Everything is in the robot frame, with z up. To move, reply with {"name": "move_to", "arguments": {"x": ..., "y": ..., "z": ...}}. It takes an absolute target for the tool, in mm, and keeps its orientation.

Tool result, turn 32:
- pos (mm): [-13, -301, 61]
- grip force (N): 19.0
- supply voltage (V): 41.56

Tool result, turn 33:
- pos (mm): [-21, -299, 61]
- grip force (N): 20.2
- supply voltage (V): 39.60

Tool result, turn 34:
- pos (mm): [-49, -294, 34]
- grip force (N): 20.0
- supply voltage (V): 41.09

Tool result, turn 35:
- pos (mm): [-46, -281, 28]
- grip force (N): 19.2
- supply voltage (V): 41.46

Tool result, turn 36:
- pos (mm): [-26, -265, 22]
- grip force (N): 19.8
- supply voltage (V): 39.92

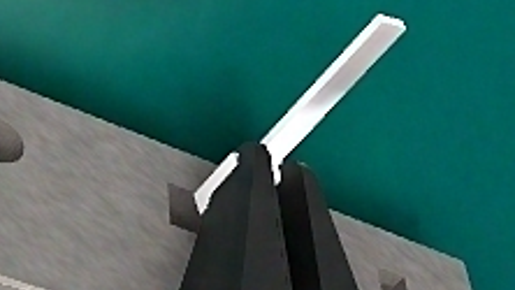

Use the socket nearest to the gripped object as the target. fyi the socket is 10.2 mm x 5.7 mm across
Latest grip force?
19.8 N
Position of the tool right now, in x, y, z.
[-26, -265, 22]
